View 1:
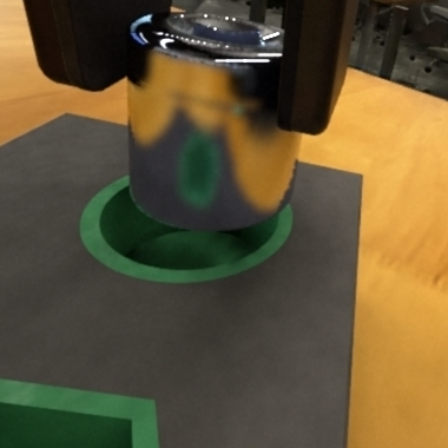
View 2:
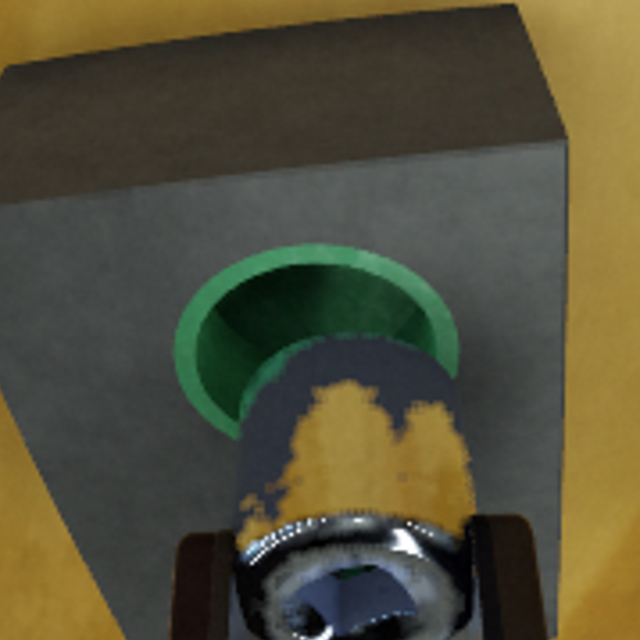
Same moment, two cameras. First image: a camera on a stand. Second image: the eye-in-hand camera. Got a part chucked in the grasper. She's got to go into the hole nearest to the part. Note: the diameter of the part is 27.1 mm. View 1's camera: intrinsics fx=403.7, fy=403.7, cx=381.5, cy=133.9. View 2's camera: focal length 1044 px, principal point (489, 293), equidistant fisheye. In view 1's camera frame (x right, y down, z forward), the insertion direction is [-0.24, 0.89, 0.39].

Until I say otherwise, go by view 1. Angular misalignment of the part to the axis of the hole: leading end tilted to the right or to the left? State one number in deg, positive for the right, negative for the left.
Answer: 1

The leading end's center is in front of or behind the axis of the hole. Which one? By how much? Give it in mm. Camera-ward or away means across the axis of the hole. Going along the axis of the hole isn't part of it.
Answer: In front, 3 mm

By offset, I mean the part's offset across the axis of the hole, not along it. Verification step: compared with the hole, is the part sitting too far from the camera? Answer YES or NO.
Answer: NO
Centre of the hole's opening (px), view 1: (197, 211)
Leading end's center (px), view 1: (217, 185)
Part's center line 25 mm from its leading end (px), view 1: (227, 50)
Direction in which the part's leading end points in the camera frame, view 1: [-0.22, 0.90, 0.38]
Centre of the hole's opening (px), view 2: (316, 360)
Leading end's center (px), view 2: (351, 414)
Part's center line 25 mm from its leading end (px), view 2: (356, 581)
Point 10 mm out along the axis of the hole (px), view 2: (317, 417)
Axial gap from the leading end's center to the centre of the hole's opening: 8 mm
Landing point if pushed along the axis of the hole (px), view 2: (348, 368)
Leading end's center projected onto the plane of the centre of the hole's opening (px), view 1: (214, 221)

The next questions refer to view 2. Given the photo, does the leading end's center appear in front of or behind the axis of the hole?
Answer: Behind

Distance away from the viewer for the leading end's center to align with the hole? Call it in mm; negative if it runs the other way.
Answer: -2

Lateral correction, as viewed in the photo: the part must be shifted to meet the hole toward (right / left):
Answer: Left

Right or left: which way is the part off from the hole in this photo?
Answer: It's off to the right.
